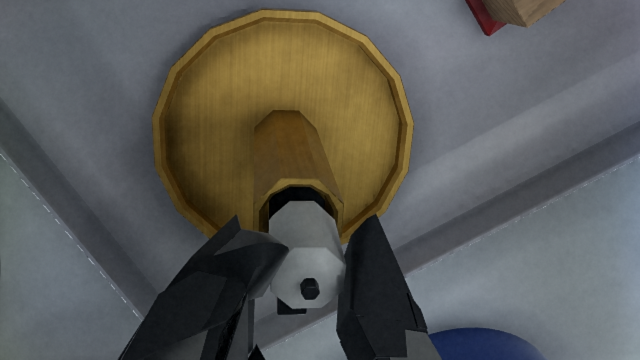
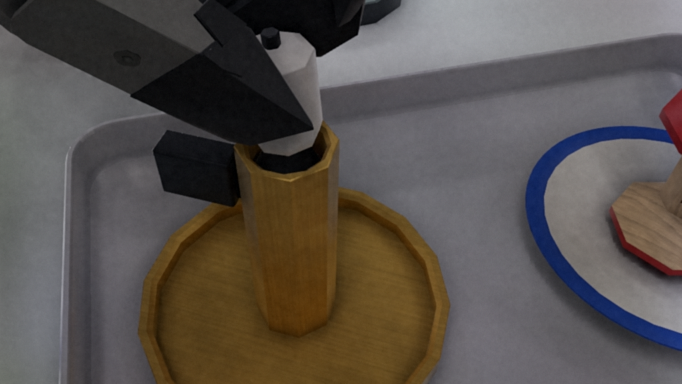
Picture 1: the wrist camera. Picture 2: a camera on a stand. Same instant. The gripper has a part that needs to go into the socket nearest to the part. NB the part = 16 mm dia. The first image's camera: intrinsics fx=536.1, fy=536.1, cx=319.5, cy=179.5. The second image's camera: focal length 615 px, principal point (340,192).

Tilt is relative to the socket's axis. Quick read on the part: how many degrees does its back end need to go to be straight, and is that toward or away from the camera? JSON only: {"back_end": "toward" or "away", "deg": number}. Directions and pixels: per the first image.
{"back_end": "toward", "deg": 5}
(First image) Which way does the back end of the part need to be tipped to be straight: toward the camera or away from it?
The back end needs to be tipped toward the camera.
